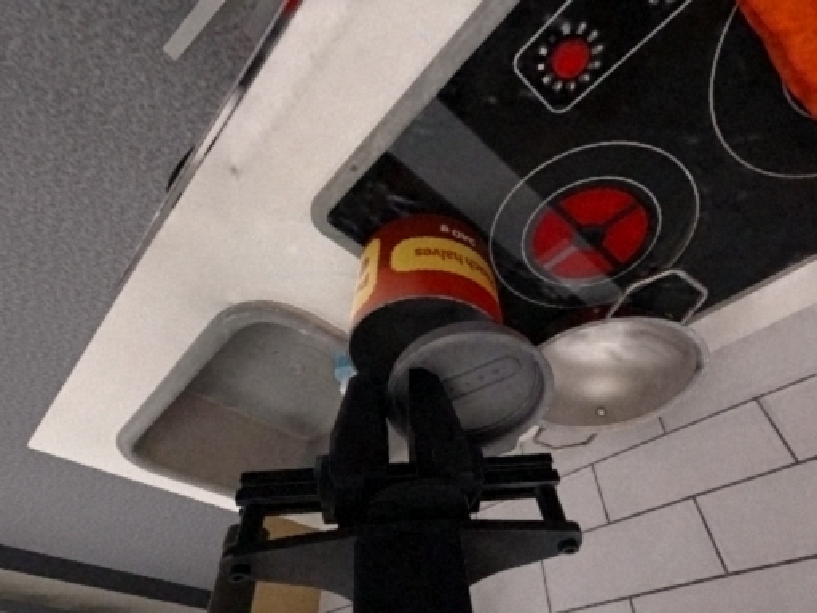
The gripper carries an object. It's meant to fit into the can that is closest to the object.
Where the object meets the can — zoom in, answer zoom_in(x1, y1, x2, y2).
zoom_in(250, 200, 630, 580)
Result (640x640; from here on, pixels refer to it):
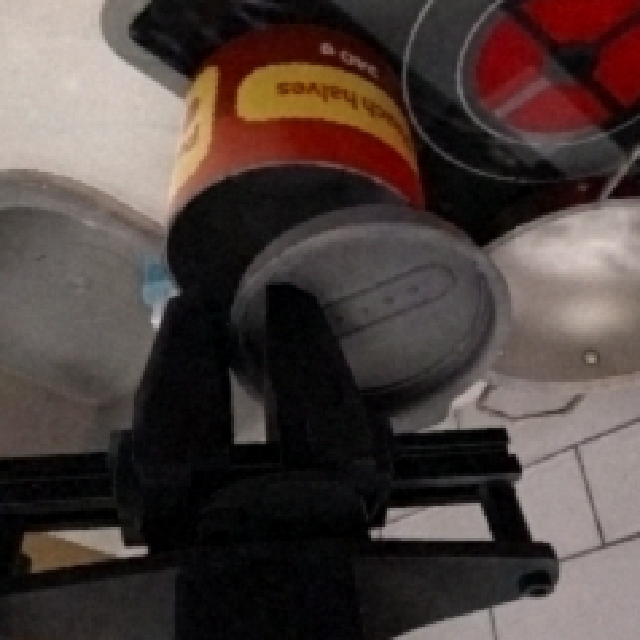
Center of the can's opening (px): (296, 259)
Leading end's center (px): (361, 306)
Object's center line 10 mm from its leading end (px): (369, 337)
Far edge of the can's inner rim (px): (303, 334)
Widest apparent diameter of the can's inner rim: 261 px
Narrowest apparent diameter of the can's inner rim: 169 px
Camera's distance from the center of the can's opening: 19.0 cm
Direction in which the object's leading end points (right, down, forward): [-0.08, -0.56, 0.82]
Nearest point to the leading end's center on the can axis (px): (296, 289)
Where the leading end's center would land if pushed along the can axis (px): (358, 276)

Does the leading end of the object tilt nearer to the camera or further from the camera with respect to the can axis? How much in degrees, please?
9 degrees further

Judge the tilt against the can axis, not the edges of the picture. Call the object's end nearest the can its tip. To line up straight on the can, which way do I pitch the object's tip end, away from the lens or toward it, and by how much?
Toward the lens, 9°

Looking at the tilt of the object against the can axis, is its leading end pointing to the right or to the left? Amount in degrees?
6 degrees left

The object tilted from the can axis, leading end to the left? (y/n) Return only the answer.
Yes

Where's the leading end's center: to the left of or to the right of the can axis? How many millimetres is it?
15 mm right

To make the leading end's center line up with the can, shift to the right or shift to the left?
Left

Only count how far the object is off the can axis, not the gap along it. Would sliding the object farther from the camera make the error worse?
Yes

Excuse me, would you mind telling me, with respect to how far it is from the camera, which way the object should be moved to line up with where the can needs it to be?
Nearer the camera
